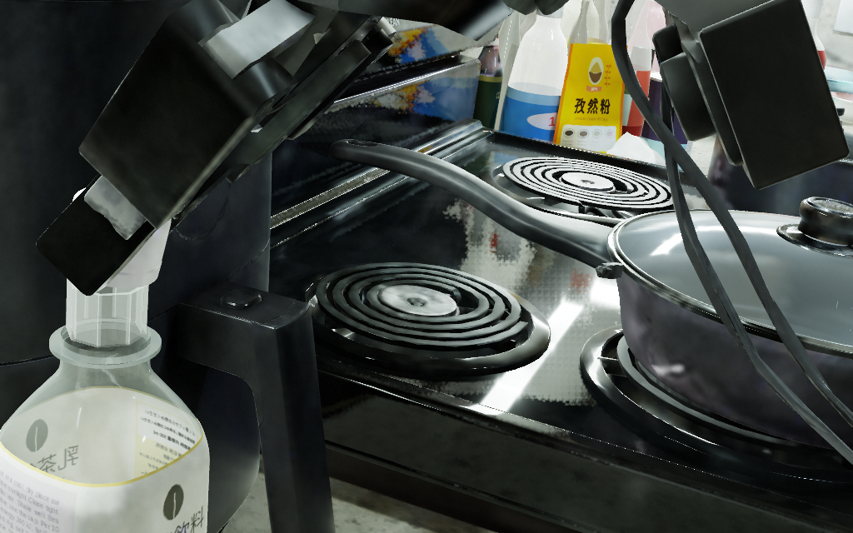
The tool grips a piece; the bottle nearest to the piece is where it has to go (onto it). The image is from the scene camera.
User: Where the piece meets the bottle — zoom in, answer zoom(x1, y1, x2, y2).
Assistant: zoom(20, 180, 160, 320)
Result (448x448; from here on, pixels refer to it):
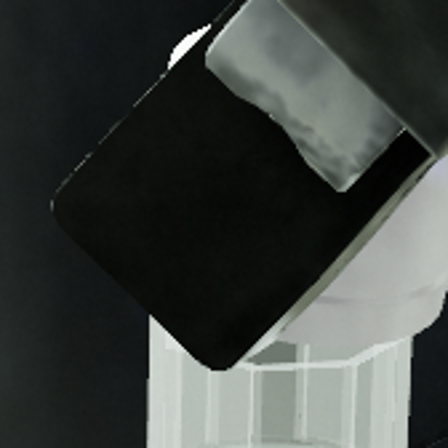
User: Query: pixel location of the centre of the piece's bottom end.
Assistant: (286, 270)
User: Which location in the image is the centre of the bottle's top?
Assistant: (281, 322)
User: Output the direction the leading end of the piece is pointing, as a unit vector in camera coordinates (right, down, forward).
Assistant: [-0.33, 0.87, 0.36]
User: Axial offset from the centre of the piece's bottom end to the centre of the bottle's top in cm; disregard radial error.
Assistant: 0.5 cm
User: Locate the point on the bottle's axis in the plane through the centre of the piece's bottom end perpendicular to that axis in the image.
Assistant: (282, 269)
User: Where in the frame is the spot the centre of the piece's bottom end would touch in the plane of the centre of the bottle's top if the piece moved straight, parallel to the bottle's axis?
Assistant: (284, 324)
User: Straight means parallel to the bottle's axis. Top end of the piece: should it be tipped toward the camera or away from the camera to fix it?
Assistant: away
